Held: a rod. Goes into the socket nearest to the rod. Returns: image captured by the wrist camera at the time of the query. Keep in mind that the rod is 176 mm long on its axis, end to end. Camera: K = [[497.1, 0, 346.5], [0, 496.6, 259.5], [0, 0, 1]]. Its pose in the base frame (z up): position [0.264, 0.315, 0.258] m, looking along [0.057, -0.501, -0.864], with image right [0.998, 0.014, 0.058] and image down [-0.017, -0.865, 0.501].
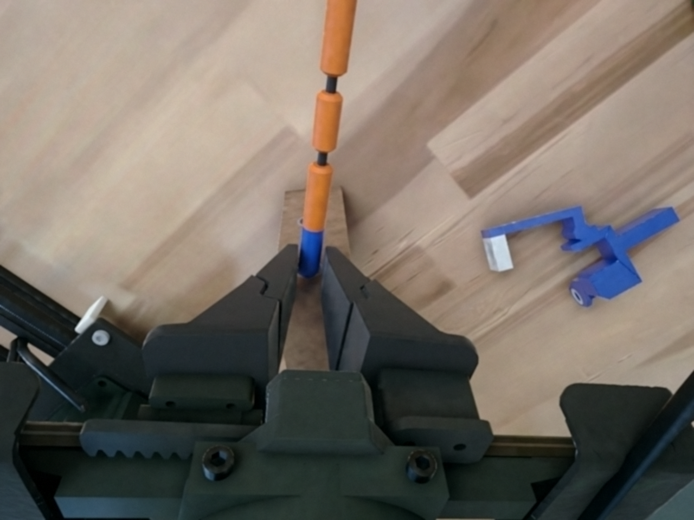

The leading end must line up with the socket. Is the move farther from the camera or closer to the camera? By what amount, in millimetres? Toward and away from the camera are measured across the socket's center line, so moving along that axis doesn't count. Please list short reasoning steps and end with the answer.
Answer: Leading end at x=307, y=276, socket at x=309, y=269
Gap along the axis ≈ 1.2 mm
Pushed straight in, it lands at x=307, y=278
Its miss has a component of 9.1 px closer to the camera
Scale that way ≈ 1.32 px/mm
Offset = 9.1 / 1.32 = 6.9 mm
So: Farther, 6.9 mm

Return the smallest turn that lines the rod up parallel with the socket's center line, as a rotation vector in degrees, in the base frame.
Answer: [-8, -1, 13]

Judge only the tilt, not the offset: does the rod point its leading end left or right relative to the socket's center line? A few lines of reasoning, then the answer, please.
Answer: Leading end at x=307, y=276
50 mm back along its center line: x=322, y=159
If it were straight, that would be at x=288, y=151
The difference has a component of 31.7 px right
At about 3.02 px/mm, that's 31.7 / 3.02 = 10.5 mm
Its rear end leans asin(10.5 / 50) = 12° that way, so its leading end points left
So: Left

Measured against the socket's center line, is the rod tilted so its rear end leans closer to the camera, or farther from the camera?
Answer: Closer

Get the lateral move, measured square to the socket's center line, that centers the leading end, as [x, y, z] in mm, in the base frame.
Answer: [0.5, 0.0, -7.0]

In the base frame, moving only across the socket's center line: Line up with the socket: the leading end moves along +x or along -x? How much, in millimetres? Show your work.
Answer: Move right ≈ 1.1 mm, along [0.99, 0.10, -0.09]
Move farther from the camera ≈ 6.9 mm, along [-0.09, -0.01, -1.00]
x: 1.1 × 0.99 + 6.9 × -0.09 = 0.5 mm
So: +x, 0.5 mm

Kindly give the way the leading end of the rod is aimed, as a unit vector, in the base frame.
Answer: [-0.12, -0.98, -0.14]
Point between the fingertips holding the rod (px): x=310, y=248
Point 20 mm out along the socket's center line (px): x=302, y=224
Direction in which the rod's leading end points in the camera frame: [-0.14, 0.78, 0.61]
